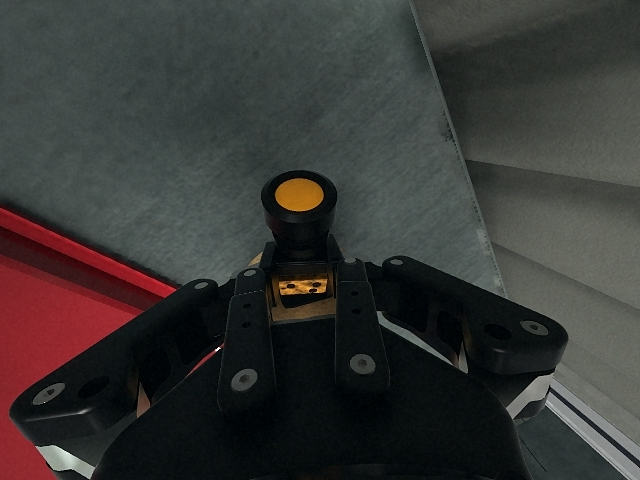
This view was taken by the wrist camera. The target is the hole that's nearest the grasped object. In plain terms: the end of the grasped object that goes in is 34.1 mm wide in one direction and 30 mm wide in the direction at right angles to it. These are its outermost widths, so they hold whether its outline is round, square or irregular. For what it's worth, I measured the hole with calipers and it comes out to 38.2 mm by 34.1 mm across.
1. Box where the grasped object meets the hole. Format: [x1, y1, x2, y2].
[190, 80, 440, 330]
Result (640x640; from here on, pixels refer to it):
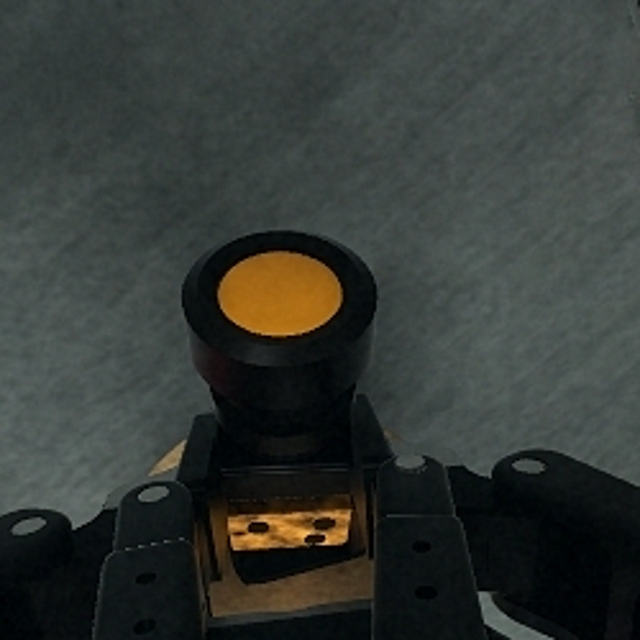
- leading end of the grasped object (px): (287, 488)
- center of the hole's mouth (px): (289, 510)
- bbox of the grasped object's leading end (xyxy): [232, 433, 347, 551]
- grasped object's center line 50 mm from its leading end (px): (282, 363)
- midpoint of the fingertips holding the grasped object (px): (285, 442)
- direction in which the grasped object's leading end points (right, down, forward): [-0.04, 0.59, 0.81]
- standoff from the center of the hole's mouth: 14.9 mm
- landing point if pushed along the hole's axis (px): (289, 525)

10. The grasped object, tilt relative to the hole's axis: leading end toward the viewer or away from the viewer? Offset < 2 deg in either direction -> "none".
away

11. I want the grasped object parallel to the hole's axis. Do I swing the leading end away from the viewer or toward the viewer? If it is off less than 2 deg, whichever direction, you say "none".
toward

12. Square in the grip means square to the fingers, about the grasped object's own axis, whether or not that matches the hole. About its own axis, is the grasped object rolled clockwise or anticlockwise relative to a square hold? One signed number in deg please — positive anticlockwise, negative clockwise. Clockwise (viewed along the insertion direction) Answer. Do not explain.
-2.0

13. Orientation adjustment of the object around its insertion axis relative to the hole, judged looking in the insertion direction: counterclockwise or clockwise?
counterclockwise

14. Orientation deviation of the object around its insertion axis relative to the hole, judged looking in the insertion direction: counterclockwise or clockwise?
clockwise

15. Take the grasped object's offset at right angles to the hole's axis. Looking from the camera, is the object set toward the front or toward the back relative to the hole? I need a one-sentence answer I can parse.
It is set toward the front.

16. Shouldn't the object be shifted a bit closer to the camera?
No
